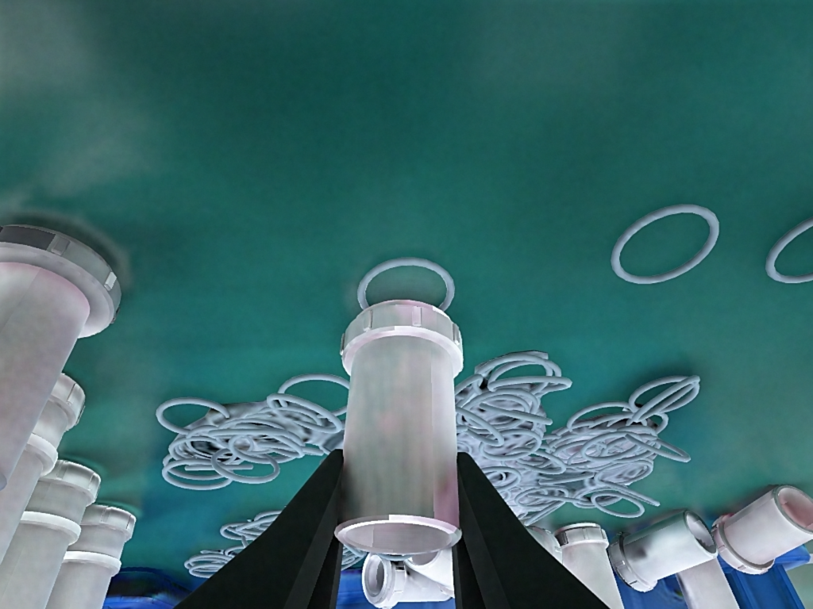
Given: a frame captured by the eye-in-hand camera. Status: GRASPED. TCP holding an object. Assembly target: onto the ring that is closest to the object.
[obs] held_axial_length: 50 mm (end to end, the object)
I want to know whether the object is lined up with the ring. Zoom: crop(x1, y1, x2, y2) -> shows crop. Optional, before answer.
crop(200, 229, 580, 609)
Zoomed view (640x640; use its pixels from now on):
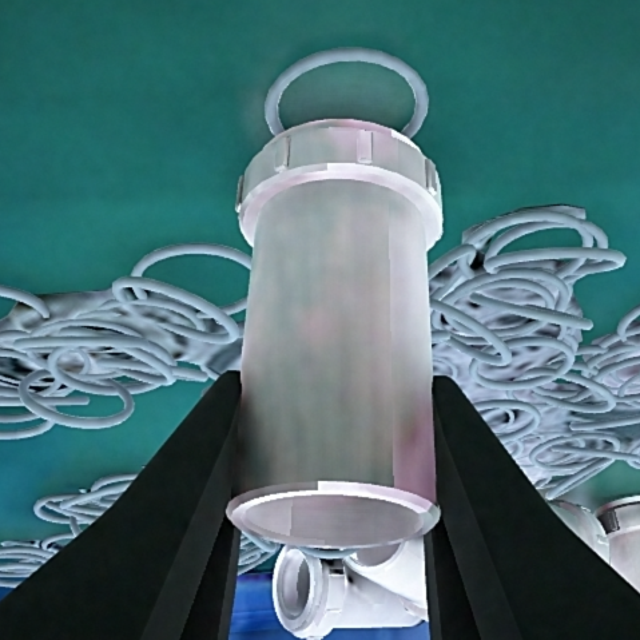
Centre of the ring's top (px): [347, 113]
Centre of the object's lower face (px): [341, 172]
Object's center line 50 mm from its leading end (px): [332, 518]
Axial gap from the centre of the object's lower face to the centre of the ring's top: 2.8 mm
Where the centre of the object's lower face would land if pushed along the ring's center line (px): [340, 158]
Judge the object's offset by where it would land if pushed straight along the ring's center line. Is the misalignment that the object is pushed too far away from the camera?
Yes
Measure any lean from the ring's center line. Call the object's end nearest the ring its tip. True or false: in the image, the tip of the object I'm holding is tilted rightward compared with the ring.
True
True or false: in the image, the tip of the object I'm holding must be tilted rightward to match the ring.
False
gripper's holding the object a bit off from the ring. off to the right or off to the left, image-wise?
to the left
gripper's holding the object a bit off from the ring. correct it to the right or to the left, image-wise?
to the right
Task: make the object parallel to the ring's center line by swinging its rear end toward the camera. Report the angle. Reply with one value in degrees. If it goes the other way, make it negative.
+1
